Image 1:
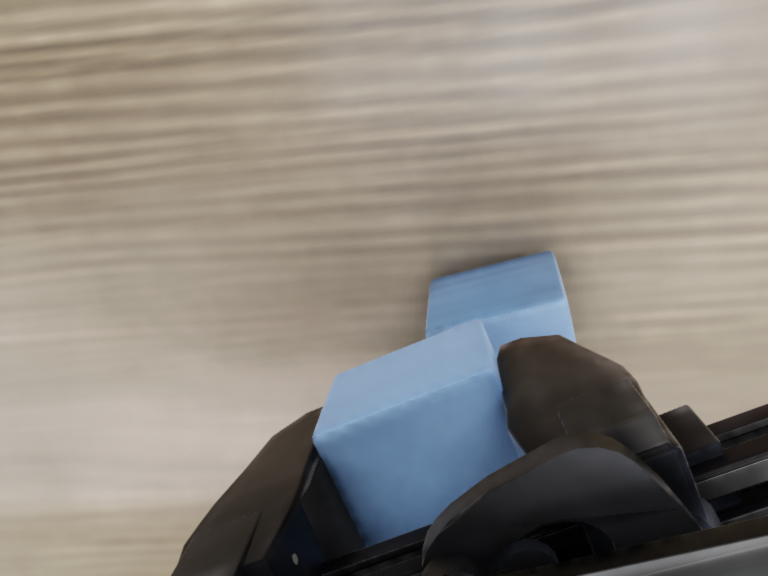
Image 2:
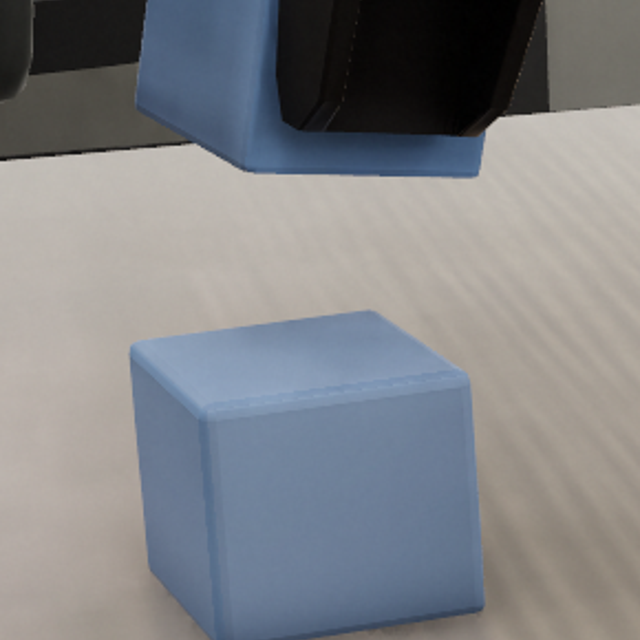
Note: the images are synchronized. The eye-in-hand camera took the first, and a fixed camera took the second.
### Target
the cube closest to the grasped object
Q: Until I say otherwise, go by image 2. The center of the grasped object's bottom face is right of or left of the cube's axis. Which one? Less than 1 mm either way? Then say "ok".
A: Right
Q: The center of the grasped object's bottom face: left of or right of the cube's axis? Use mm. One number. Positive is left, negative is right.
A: -2
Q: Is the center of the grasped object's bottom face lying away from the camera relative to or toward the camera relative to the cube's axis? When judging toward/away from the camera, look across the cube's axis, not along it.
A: Away
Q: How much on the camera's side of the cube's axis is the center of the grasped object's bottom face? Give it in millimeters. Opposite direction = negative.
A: -15
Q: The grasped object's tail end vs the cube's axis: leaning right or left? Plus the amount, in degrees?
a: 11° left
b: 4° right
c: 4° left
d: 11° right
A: d
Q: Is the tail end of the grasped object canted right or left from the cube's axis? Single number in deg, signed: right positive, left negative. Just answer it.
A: +11
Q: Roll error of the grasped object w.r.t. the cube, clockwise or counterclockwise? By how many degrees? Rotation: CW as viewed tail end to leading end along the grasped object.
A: 9° counterclockwise
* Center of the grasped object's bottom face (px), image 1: x=435, y=413
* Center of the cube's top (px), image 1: x=509, y=375
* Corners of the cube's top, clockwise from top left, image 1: x=423, y=330, x=567, y=298, x=593, y=419, x=457, y=445
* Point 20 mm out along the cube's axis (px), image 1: x=517, y=431
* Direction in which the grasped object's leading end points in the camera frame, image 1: [0.07, -0.23, 0.97]
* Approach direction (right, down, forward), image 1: [0.08, -0.40, 0.91]
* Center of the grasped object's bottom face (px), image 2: x=303, y=142
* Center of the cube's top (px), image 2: x=293, y=353
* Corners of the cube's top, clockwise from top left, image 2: x=124, y=338, x=379, y=304, x=473, y=369, x=198, y=407
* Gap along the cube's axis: 19 mm
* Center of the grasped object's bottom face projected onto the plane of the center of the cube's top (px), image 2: x=313, y=315
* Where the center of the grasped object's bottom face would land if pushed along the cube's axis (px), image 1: x=436, y=362
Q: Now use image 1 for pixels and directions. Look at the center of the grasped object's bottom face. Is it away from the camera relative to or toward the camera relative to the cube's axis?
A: Toward
